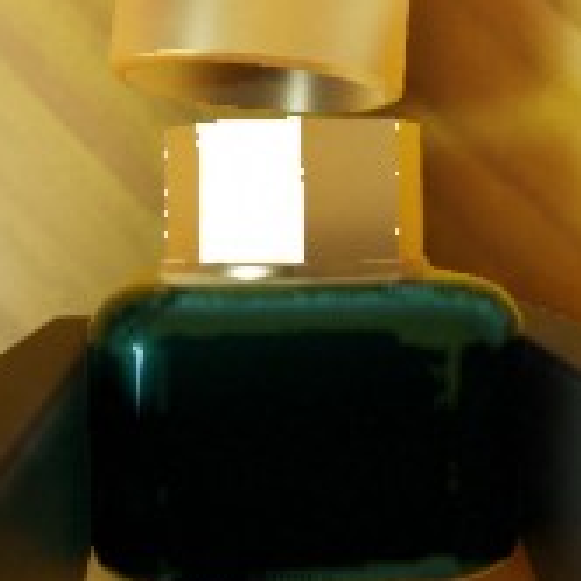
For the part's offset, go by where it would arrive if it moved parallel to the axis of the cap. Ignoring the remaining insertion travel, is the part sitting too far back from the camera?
No.
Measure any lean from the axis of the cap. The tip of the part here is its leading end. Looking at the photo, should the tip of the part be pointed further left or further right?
It should be pointed further right.
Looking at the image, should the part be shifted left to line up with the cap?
Yes
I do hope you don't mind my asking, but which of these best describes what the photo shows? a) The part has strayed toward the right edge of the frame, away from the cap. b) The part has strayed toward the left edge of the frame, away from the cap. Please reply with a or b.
a
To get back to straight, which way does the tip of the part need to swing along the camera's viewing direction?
Away from the camera
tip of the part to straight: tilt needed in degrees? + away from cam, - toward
+3°
